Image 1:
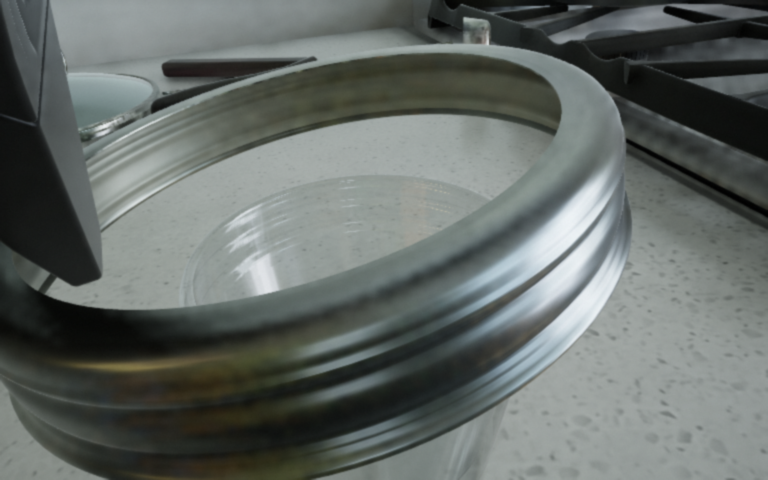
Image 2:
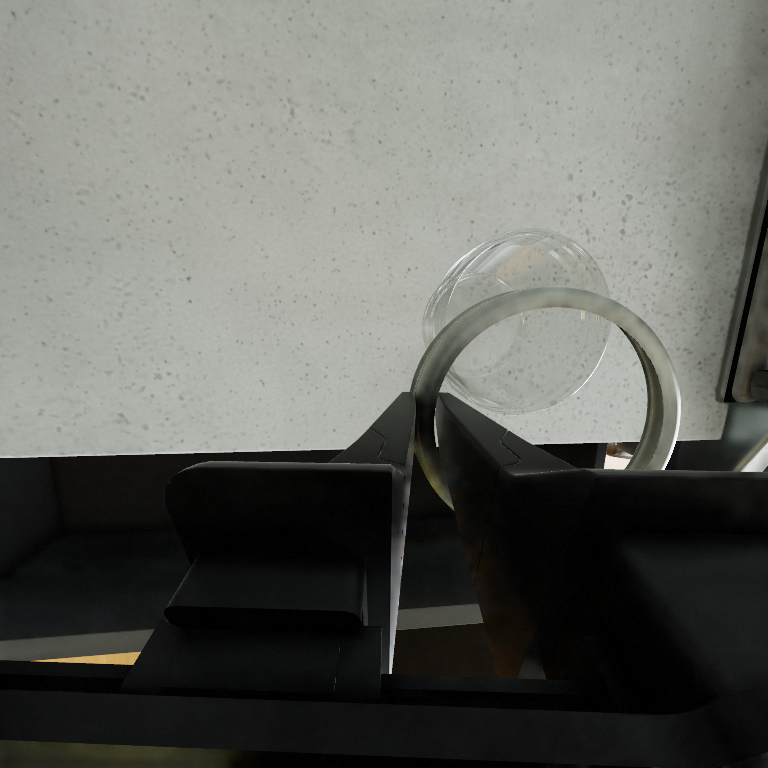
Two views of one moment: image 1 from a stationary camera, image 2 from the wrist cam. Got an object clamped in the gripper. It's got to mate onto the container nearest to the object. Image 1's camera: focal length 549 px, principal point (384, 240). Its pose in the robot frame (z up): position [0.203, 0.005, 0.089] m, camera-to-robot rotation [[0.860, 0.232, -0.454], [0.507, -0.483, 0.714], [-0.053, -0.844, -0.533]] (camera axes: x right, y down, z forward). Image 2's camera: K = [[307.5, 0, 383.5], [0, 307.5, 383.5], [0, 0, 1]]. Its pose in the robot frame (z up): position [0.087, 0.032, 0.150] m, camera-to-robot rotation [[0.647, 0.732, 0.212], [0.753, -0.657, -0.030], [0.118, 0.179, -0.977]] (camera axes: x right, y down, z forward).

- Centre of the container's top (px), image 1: (360, 247)
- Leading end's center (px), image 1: (317, 226)
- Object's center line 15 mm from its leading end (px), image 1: (289, 138)
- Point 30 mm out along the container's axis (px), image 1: (349, 126)
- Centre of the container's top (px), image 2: (529, 326)
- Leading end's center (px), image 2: (527, 412)
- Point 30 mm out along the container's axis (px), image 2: (578, 326)
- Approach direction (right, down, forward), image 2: [-0.12, -0.18, 0.98]
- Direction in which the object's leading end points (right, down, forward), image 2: [0.03, -0.14, 0.99]
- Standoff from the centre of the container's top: 26.7 mm
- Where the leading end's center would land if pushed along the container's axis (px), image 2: (494, 396)
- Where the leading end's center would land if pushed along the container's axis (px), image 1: (334, 352)
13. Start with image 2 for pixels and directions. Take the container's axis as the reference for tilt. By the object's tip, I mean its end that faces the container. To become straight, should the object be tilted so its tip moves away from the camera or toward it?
It should be tilted so its tip moves toward the camera.
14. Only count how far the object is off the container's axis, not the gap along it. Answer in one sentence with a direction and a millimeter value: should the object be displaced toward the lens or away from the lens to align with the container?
It should be displaced 7.5 mm away from the lens.
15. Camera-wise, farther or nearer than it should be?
Nearer
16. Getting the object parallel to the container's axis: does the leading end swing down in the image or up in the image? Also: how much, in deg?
Up, 1°
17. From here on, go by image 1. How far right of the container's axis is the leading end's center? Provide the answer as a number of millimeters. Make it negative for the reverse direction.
-7.5
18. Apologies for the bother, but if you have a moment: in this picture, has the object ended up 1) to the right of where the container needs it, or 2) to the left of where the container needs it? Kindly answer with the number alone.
2
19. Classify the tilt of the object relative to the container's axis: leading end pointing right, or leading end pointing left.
Right
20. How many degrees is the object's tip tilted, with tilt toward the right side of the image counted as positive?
9°
